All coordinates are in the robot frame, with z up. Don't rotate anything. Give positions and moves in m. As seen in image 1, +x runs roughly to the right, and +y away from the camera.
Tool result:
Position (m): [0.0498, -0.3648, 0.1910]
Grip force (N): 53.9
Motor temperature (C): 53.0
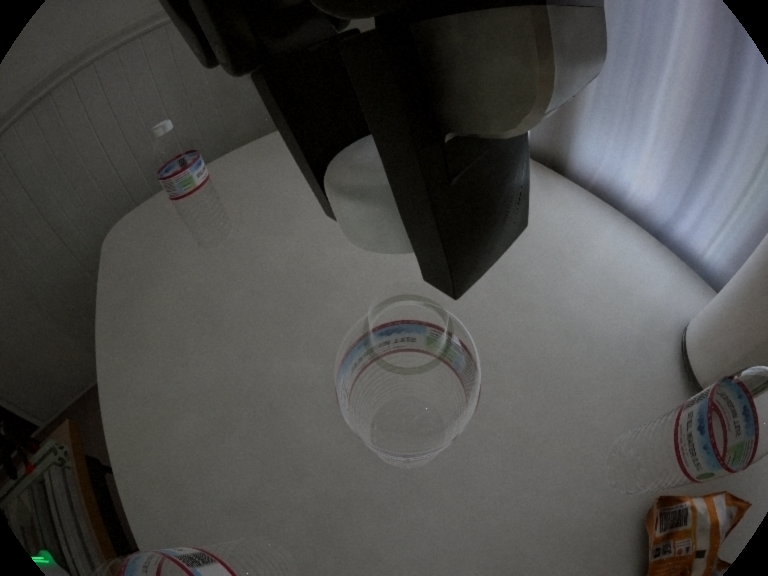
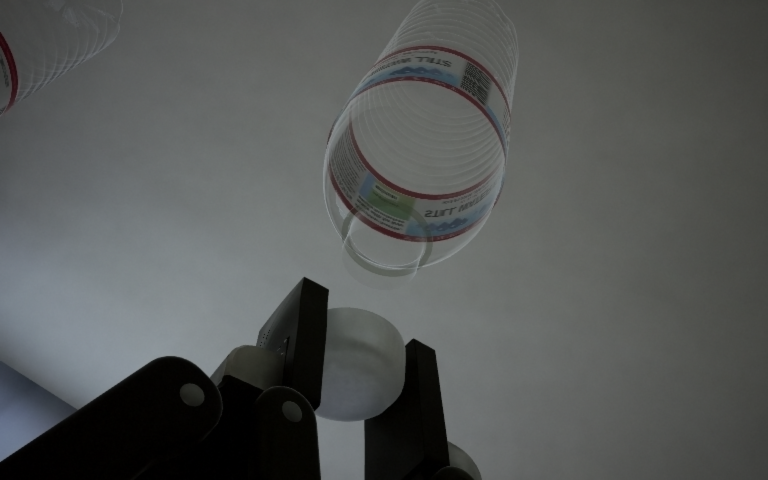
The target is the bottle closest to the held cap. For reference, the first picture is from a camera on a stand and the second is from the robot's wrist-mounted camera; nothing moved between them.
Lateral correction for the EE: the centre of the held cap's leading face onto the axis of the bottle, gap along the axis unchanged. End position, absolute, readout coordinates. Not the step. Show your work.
Now at [0.0498, -0.3648, 0.1910]
Move by [-0.0009, -0.0019, 0.0000]
x: 0.0498 - 0.0009 = 0.0489
y: -0.3648 - 0.0019 = -0.3667
z: 0.1910 + 0.0000 = 0.1910
Final answer: [0.0489, -0.3667, 0.1910]

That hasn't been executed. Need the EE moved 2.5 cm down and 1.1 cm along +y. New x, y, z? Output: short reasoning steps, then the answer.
Now at [0.0498, -0.3648, 0.1910]
Move by [0.0000, 0.0110, -0.0250]
x: 0.0498 + 0.0000 = 0.0498
y: -0.3648 + 0.0110 = -0.3538
z: 0.1910 - 0.0250 = 0.1660
Final answer: [0.0498, -0.3538, 0.1660]
